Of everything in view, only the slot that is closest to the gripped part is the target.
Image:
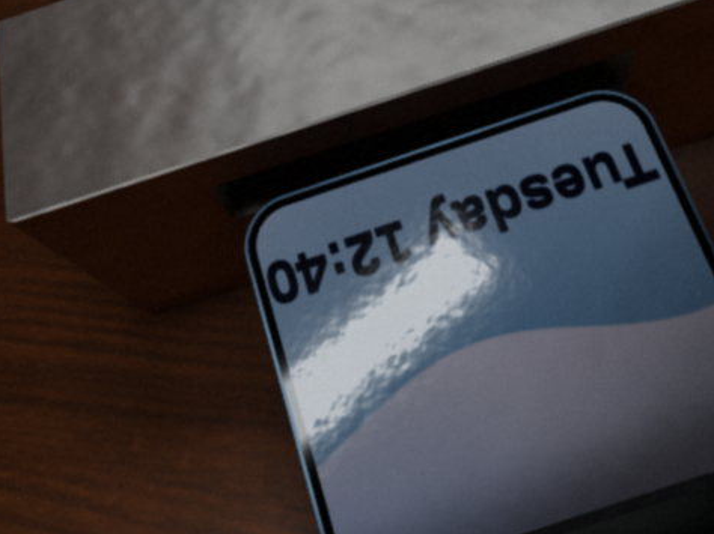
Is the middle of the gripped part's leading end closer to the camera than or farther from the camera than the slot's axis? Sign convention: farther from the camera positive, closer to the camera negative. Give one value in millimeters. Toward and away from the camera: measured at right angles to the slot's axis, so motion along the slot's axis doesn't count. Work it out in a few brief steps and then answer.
Leading end at (432, 151), slot at (423, 139)
Gap along the axis ≈ 4.5 mm
Pushed straight in, it lands at (425, 132)
Its miss has a component of 5.8 px closer to the camera
Scale that way ≈ 2.88 px/mm
Offset = 5.8 / 2.88 = 2.0 mm
Answer: -2.0
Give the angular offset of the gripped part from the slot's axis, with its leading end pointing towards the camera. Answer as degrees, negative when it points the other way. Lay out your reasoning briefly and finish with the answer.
If it were straight, the gripped part would be seen about 59° from end-on
It's seen about 68° from end-on
Its tail end leans 68 - 59 = 9° farther from the camera, so its leading end points closer to the camera
Answer: +9
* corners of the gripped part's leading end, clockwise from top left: (255, 202), (610, 82), (600, 103), (267, 215)
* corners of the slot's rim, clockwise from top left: (208, 188), (636, 49), (621, 94), (233, 219)
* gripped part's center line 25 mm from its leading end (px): (478, 276)
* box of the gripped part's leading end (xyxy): [255, 82, 610, 215]
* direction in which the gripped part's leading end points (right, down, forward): [-0.30, -0.92, 0.26]
